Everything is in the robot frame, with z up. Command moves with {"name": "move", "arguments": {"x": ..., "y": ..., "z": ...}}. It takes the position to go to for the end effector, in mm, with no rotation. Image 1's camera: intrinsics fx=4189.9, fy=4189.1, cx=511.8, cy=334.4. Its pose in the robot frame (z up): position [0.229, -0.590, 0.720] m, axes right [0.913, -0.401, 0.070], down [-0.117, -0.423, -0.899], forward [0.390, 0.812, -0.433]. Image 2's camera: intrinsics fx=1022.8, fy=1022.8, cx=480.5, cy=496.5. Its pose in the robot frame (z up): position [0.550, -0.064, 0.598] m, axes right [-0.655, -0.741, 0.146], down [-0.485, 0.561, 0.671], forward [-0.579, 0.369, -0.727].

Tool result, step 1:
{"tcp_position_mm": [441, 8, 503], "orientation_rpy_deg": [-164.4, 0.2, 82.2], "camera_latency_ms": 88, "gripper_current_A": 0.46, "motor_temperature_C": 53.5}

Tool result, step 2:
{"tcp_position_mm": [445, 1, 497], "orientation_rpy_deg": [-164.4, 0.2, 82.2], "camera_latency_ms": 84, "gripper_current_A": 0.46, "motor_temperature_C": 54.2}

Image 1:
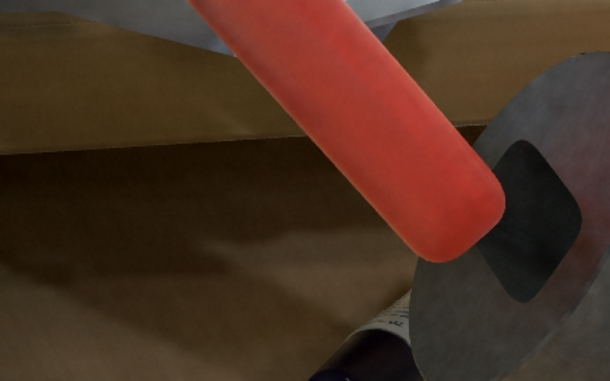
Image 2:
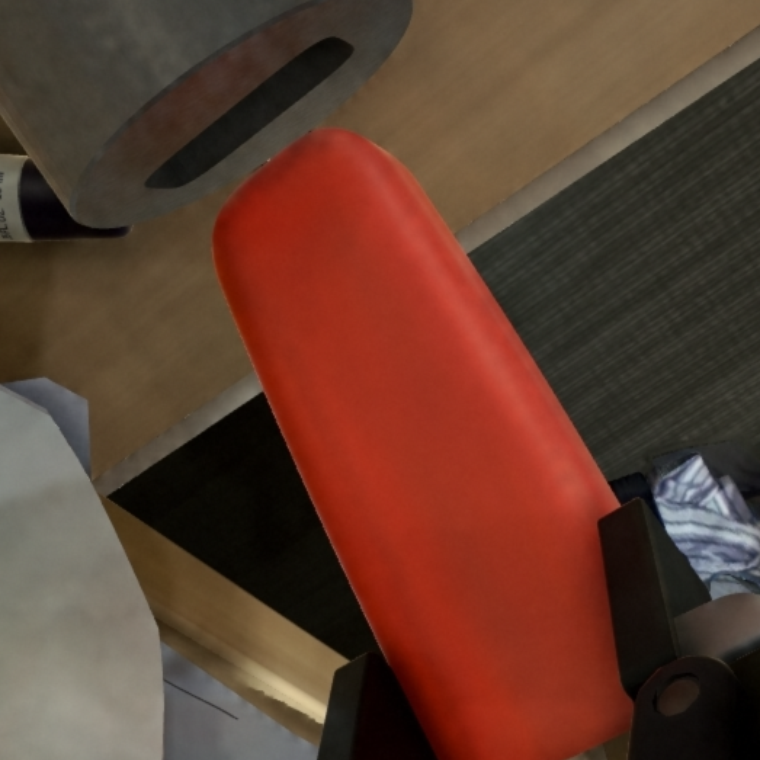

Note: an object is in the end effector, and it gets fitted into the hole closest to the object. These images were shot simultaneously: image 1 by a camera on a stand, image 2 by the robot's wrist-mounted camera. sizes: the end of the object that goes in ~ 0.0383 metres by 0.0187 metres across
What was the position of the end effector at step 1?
[441, 8, 503]

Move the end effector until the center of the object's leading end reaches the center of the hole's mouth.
{"name": "move", "arguments": {"x": 454, "y": -2, "z": 498}}

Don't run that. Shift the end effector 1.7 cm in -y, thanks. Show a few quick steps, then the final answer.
Now at [445, 1, 497]
Move by [0, -17, 0]
x: 445 + 0 = 445
y: 1 - 17 = -16
z: 497 + 0 = 497
Final answer: {"name": "move", "arguments": {"x": 445, "y": -16, "z": 497}}
